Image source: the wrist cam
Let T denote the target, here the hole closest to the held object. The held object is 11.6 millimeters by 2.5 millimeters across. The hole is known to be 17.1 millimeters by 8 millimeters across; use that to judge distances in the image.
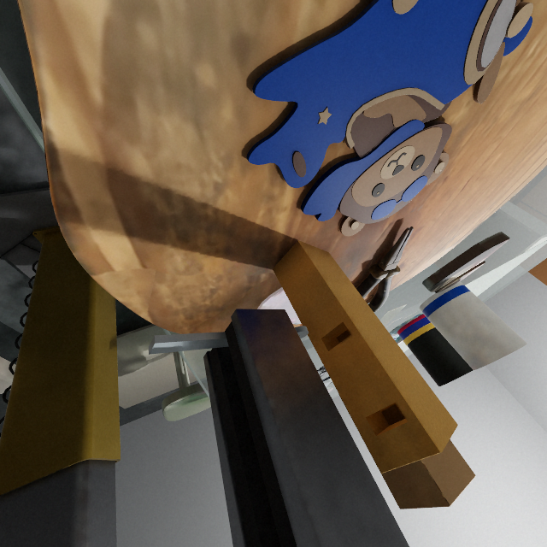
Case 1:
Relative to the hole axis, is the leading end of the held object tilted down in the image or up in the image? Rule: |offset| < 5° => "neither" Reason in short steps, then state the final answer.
Leading end at [304, 333]
50 mm back along its center line: [202, 341]
If it were straight, that would be at [212, 336]
The difference has a component of 4.4 px down in the image
At about 3.05 px/mm, that's 4.4 / 3.05 = 1.4 mm
Its tail end leans asin(1.4 / 50) = 2° that way, so its leading end points up in the image
Answer: neither
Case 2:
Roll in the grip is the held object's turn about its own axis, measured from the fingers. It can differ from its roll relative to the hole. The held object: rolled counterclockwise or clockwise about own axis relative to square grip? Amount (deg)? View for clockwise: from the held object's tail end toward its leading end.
Clockwise, 6°
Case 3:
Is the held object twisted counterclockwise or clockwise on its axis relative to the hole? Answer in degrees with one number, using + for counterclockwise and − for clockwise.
-6
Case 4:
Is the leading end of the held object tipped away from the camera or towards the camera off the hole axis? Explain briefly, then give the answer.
If it were straight, the held object would be seen about 37° from end-on
It's seen about 45° from end-on
Its tail end leans 45 - 37 = 8° away from the camera, so its leading end points towards the camera
Answer: Towards
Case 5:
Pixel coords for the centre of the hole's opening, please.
[335, 336]
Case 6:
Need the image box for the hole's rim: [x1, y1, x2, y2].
[321, 321, 351, 351]
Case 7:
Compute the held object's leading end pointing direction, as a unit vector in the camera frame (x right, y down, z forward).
[0.79, 0.10, 0.60]
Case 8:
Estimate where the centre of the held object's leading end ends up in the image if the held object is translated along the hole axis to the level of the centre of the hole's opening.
[334, 332]
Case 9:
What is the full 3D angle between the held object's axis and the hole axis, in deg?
8°
